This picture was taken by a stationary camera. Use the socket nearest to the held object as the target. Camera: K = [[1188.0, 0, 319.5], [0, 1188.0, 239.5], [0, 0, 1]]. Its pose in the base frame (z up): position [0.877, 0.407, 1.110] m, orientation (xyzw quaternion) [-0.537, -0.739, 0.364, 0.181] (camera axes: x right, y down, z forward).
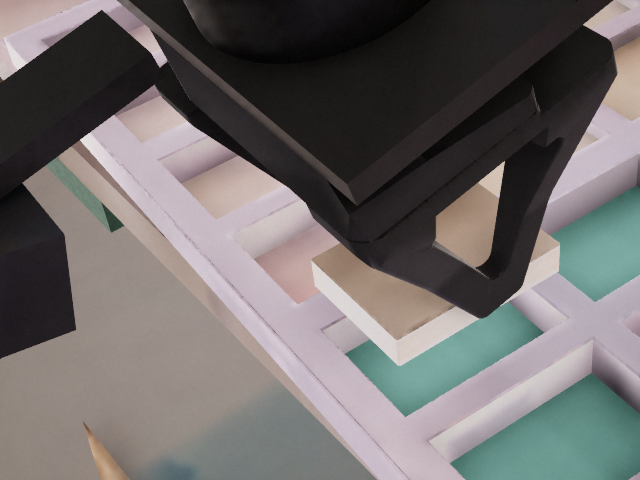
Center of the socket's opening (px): (443, 324)
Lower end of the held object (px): (435, 278)
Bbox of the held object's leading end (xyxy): [314, 201, 560, 367]
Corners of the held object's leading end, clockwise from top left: (314, 285), (467, 201), (560, 271), (399, 367)
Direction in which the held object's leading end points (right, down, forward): [0.10, 0.74, 0.66]
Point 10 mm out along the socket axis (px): (441, 299)
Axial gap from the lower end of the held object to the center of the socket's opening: 26.3 mm
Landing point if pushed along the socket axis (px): (441, 346)

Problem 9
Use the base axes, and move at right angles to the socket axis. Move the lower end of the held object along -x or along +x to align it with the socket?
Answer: -x

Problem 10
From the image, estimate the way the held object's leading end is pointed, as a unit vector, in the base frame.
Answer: [0.02, -0.01, -1.00]

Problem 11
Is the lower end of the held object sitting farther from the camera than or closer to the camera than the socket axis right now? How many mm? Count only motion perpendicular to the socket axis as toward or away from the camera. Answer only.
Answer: 8.2 mm closer

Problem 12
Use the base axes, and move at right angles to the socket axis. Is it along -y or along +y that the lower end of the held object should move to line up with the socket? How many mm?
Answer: 1.8 mm -y

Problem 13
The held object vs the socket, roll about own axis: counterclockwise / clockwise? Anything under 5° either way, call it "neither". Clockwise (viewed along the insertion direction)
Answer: neither

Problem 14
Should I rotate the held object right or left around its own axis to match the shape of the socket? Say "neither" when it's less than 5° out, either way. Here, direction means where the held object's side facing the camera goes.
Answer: neither

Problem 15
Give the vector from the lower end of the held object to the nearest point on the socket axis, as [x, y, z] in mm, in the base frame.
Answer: [-8.0, -1.8, 0.0]

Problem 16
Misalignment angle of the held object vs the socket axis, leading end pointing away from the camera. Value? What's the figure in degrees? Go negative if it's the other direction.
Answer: -1

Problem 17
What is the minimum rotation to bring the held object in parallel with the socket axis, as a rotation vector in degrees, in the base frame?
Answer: [1, 1, 0]
